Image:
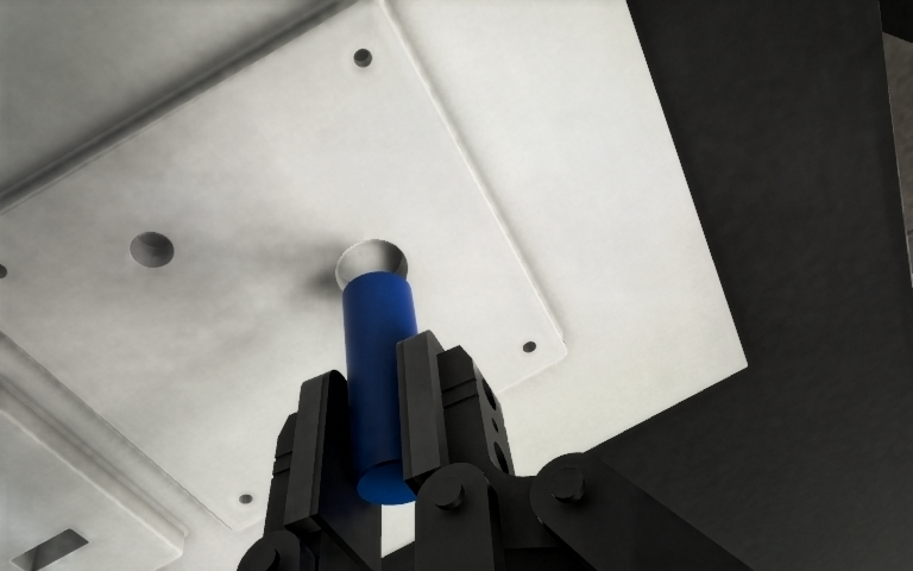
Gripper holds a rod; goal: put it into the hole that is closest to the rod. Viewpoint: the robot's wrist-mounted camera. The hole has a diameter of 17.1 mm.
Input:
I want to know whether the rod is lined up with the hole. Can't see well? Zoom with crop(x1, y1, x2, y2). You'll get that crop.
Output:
crop(200, 140, 570, 510)
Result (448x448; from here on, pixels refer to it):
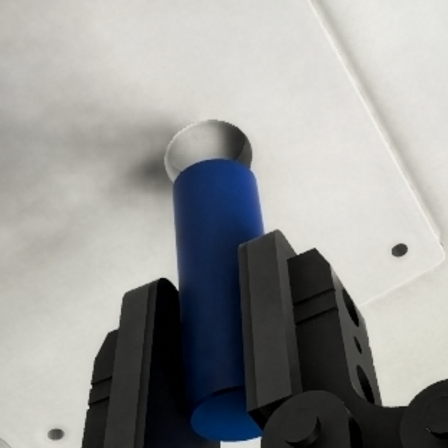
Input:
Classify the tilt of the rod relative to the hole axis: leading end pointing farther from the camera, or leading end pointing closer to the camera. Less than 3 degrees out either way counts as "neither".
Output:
Closer
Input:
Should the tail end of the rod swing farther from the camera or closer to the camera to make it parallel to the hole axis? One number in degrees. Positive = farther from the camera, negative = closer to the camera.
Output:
-12
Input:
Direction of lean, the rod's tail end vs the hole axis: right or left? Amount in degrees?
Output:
Left, 6 degrees
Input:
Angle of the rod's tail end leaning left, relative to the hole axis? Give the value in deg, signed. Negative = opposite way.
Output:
6
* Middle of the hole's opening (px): x=208, y=158
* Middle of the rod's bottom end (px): x=215, y=187
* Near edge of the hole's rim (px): x=199, y=121
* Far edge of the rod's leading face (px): x=222, y=214
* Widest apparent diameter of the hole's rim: 87 px
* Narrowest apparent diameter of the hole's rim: 73 px
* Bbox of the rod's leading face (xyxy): [172, 156, 256, 215]
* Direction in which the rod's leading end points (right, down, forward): [-0.15, -0.71, 0.69]
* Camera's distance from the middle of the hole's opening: 18.6 cm
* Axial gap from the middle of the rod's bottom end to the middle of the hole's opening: 9.8 mm
